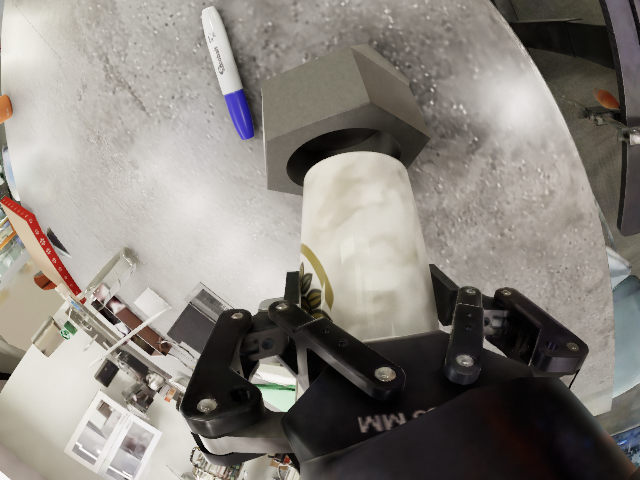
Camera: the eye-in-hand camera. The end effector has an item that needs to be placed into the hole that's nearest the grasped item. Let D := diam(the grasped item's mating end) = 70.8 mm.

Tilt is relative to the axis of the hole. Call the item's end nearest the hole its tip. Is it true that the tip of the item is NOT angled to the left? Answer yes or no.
yes
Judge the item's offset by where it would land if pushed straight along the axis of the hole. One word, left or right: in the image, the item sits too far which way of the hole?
right
